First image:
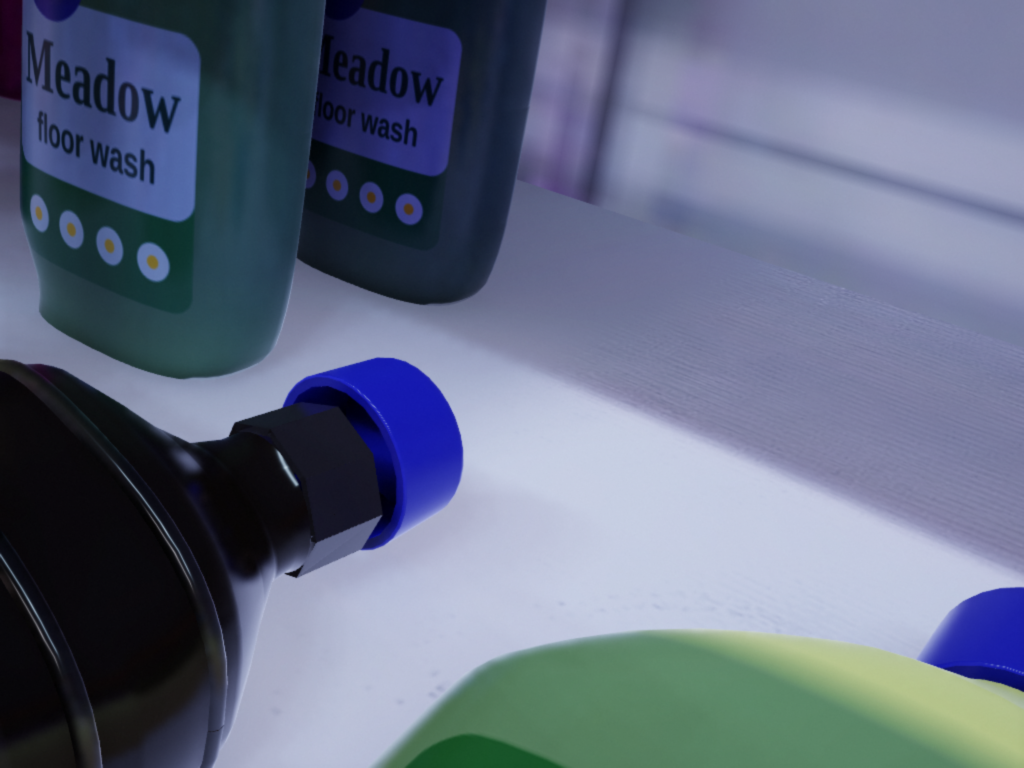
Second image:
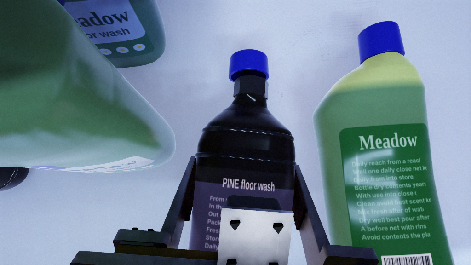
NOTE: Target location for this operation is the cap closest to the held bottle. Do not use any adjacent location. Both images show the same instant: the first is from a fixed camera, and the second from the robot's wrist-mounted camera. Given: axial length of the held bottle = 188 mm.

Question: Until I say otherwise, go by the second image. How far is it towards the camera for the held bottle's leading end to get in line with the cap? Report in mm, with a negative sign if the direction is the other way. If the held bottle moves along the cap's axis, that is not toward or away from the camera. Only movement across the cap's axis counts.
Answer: -0.2
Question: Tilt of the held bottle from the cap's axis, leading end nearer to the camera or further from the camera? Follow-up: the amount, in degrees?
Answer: 0 deg
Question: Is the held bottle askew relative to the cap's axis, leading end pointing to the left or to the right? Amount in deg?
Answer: right, 4 deg
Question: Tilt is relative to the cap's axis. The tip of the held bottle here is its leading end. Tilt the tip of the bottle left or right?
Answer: Left
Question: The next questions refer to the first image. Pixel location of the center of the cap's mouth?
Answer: (338, 464)
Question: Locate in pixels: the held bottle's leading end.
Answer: (331, 475)
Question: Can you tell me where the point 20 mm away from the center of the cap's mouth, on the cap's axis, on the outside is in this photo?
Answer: (246, 503)
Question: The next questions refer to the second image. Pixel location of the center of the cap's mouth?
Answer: (248, 77)
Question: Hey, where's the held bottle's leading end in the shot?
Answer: (251, 81)
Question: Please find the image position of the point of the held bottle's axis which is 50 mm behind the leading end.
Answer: (246, 143)
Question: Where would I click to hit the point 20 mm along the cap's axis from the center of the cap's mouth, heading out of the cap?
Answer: (248, 101)
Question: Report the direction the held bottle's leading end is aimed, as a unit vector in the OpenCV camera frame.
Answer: [0.09, -0.98, 0.17]
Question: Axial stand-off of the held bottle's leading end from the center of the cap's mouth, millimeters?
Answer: 3.8 mm
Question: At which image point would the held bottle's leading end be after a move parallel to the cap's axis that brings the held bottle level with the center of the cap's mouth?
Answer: (251, 77)
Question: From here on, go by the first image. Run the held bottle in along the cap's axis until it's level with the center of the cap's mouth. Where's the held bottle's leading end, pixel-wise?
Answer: (348, 467)
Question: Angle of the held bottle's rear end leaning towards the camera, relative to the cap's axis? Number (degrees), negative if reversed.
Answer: -3
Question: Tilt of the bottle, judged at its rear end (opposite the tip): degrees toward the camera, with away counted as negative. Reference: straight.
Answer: -3°
